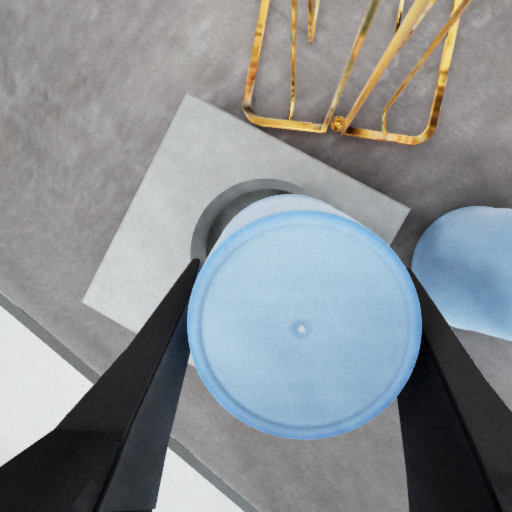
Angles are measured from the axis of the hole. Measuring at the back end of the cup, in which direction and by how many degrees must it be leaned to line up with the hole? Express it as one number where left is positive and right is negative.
+2°
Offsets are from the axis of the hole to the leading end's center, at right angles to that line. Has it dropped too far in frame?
Yes
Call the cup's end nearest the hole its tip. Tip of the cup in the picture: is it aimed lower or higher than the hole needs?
higher
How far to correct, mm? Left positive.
14 mm
